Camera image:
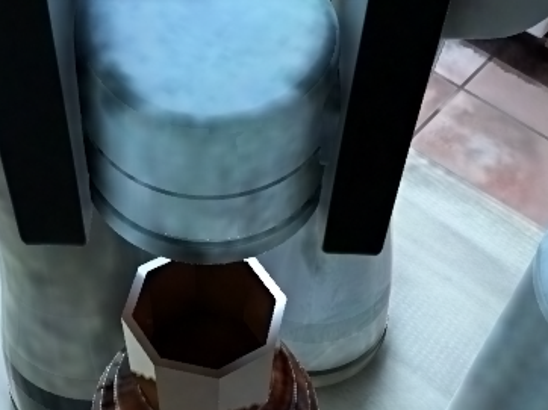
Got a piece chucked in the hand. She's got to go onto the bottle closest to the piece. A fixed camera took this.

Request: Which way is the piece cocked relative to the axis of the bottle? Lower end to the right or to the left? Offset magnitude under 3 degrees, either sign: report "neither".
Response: neither
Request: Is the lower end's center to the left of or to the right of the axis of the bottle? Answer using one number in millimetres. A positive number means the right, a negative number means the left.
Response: +0.4
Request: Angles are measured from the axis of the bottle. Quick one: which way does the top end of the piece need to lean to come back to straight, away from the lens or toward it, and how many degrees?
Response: Away from the lens, 2°
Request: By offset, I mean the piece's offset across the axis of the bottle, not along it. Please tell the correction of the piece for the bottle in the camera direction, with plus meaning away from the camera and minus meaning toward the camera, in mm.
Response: -4.0 mm
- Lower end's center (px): x=206, y=166
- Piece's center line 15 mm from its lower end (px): x=207, y=65
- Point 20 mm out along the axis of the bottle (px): x=204, y=214
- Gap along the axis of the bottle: 24.0 mm
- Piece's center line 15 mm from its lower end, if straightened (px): x=205, y=61
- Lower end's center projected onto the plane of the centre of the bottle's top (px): x=207, y=285
